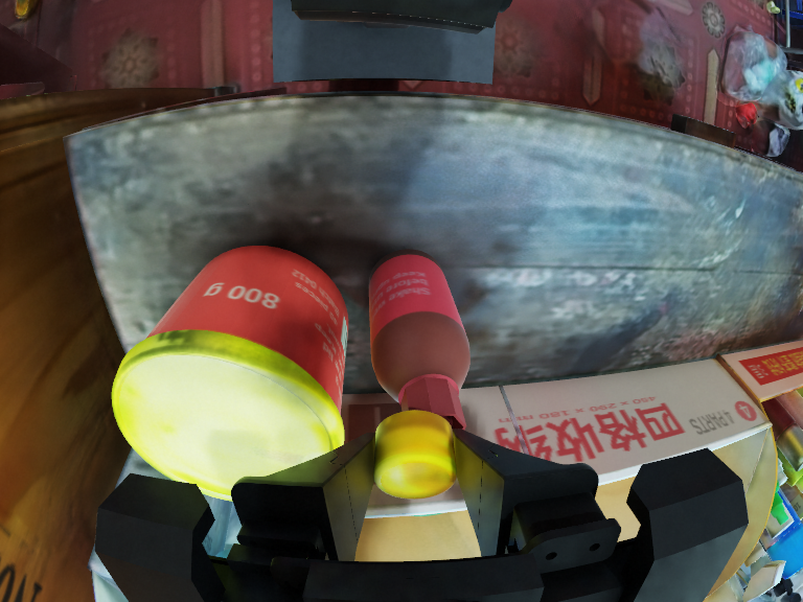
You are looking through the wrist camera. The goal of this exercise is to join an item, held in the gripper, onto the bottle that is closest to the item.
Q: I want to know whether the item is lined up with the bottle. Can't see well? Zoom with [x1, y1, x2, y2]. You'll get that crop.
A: [320, 310, 530, 520]
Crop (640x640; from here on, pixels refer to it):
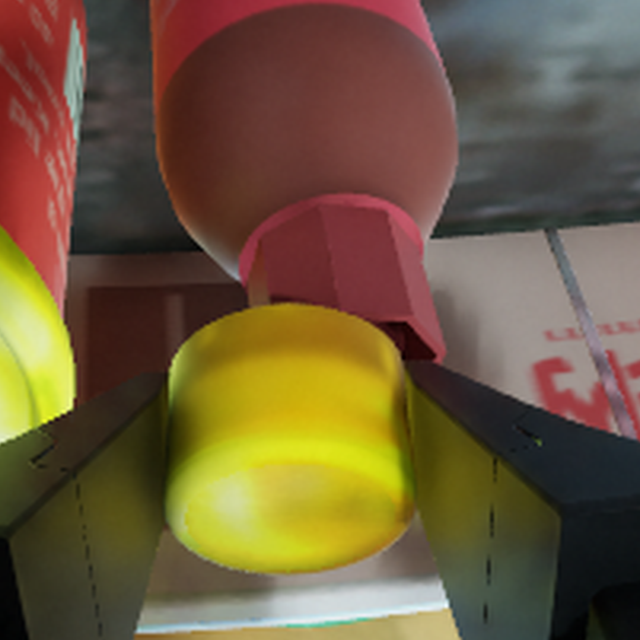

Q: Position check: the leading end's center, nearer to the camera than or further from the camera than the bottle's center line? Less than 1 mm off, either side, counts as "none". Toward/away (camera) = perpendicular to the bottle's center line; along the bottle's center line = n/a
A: Nearer

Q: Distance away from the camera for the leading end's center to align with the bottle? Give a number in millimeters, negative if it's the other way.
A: 5.7

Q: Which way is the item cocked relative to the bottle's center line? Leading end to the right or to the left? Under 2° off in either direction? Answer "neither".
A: Right

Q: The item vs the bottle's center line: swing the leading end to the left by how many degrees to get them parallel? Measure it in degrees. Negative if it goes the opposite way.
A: 5

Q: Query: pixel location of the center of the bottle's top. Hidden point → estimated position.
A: (353, 371)

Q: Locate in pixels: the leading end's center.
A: (287, 370)

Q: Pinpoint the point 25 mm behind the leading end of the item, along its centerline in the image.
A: (290, 512)

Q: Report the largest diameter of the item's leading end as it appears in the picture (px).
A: 224 px

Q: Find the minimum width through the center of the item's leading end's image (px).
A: 138 px

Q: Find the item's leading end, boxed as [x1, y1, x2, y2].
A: [175, 297, 399, 434]

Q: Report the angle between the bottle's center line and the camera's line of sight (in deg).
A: 52°

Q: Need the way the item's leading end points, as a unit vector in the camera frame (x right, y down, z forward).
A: [0.00, -0.54, 0.84]

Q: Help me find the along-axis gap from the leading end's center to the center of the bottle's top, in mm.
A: 2.2 mm

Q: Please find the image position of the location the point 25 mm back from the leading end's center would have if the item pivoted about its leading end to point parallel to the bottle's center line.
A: (307, 511)

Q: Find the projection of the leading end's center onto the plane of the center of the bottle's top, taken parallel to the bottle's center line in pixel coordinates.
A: (285, 359)
